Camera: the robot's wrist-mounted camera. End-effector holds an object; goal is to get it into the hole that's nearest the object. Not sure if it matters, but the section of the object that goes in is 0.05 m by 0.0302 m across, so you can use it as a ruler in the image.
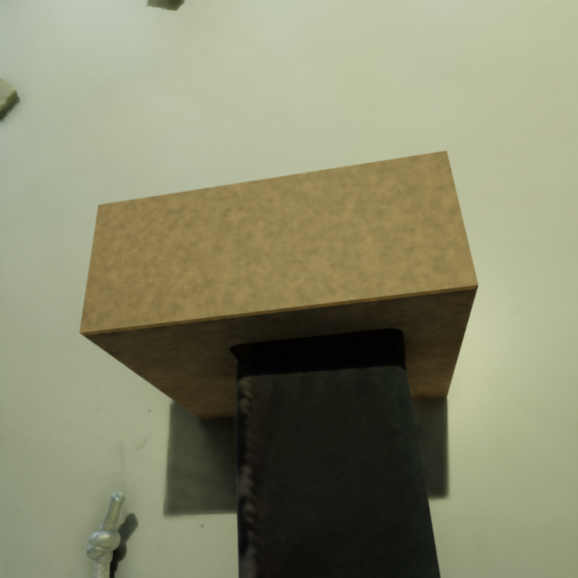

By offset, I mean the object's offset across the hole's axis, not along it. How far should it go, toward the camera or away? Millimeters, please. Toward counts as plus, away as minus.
+4 mm
